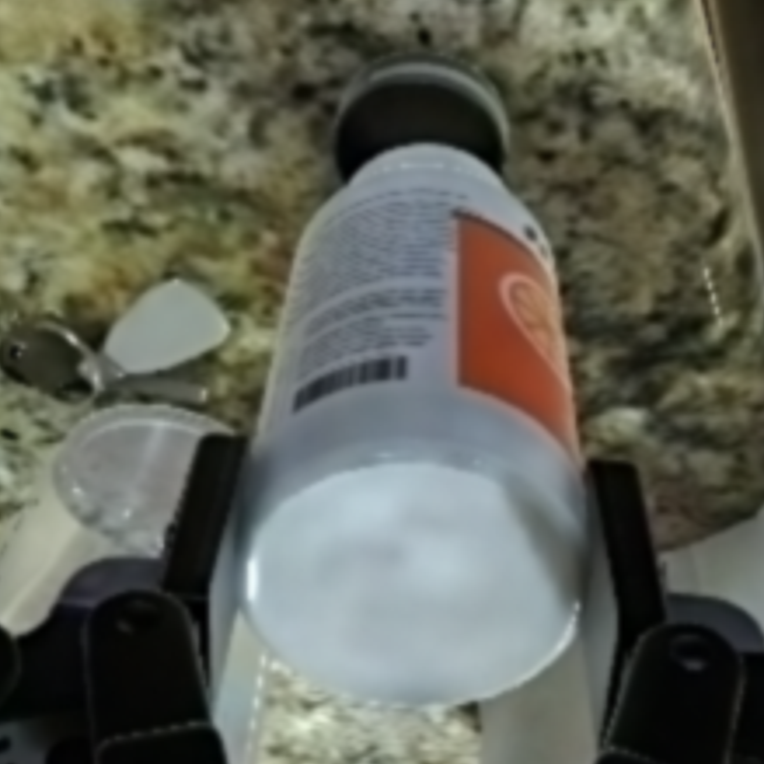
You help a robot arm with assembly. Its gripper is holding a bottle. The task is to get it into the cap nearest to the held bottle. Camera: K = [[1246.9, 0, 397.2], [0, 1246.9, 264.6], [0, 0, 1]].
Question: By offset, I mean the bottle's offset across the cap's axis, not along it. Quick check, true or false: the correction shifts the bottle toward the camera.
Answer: False
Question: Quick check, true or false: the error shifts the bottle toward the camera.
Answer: True
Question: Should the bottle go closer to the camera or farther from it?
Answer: Farther
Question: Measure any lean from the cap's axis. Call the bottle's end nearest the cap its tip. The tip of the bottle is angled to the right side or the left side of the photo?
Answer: It is angled to the left side.
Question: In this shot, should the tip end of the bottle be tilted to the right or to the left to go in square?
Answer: It should be tilted to the right.
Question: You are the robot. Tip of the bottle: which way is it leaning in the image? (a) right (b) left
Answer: b
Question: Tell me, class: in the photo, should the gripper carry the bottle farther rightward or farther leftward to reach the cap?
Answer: It should carry it farther leftward.
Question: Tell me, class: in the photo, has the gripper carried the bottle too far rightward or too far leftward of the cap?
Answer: It has carried it too far rightward.
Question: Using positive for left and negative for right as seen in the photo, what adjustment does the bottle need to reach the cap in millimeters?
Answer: +3.8 mm
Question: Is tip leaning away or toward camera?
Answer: away
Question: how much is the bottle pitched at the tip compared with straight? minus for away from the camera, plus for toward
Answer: -10°
